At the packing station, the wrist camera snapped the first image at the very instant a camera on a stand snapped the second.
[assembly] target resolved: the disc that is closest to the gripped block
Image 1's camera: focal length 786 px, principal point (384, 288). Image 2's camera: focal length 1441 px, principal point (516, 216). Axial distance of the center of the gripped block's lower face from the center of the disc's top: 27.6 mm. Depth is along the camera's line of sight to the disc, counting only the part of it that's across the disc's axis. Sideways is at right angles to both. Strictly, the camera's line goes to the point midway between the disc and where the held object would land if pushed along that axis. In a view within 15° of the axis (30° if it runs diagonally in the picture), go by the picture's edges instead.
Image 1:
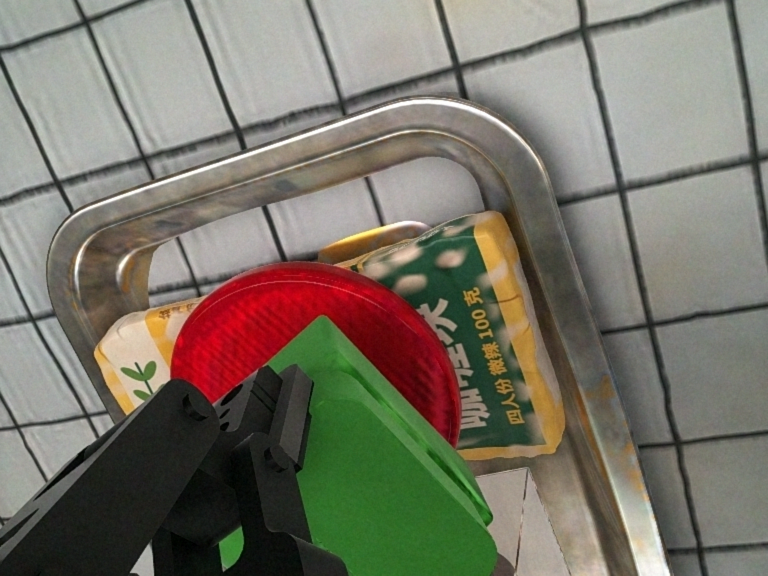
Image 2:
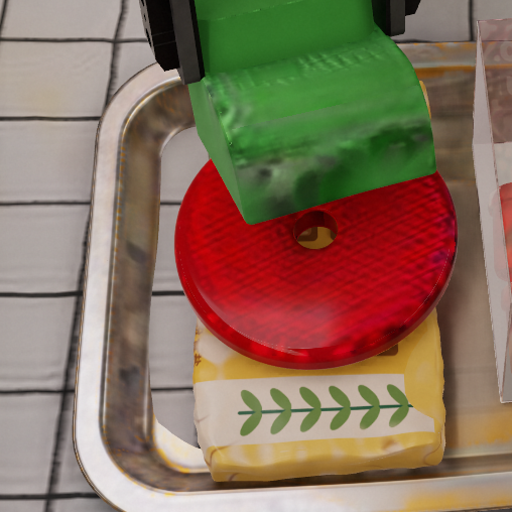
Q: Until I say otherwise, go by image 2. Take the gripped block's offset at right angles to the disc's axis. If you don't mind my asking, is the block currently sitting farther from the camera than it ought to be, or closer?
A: farther
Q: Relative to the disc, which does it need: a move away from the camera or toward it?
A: toward
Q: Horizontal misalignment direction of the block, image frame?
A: right
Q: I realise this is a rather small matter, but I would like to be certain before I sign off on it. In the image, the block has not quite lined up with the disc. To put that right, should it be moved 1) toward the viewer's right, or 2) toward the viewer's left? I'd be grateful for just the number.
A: 2
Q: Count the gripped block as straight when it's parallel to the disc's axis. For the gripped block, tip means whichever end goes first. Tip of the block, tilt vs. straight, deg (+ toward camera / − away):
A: 26°
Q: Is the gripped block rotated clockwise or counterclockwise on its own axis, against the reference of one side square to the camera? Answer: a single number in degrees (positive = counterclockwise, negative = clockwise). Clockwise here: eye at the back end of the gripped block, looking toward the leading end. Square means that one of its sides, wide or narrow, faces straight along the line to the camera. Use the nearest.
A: 13
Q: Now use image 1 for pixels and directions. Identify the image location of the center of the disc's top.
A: (304, 410)
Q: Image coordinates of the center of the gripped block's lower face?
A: (316, 461)
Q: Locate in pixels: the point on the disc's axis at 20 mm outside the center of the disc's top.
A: (283, 446)
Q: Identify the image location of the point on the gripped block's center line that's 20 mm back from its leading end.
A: (322, 493)
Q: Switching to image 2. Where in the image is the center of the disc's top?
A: (314, 229)
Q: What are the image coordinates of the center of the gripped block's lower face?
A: (314, 154)
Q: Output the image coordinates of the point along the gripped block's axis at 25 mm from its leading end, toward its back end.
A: (305, 88)
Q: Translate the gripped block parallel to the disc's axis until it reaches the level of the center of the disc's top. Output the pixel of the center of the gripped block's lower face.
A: (320, 196)
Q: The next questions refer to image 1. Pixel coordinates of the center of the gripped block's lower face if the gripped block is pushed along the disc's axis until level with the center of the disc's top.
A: (342, 409)
